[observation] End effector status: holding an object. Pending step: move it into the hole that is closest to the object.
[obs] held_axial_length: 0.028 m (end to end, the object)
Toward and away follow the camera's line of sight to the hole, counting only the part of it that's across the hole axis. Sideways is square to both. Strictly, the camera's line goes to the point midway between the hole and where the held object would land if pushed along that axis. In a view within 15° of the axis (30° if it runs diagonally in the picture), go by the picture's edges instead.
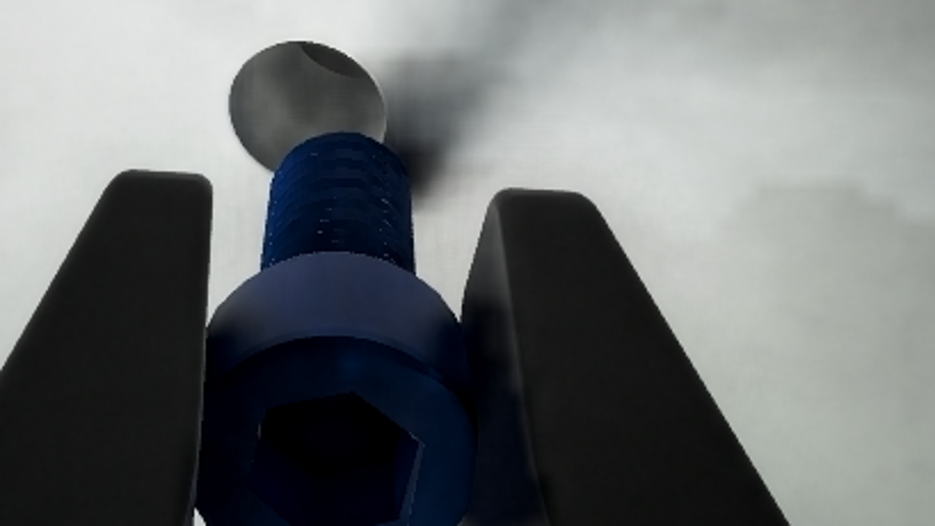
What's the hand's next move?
Tilt the object's back end 8 degrees left and 10 degrees farther from the camera, pivoting on its leading end. Move the object 3.6 mm left and 3.2 mm closer to the camera. Then slide it straight in.
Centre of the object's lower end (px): (340, 192)
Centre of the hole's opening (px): (306, 114)
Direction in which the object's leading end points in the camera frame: [-0.02, -0.36, 0.93]
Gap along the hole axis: 1.2 mm
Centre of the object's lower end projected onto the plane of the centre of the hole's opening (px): (344, 182)
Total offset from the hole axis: 4.8 mm
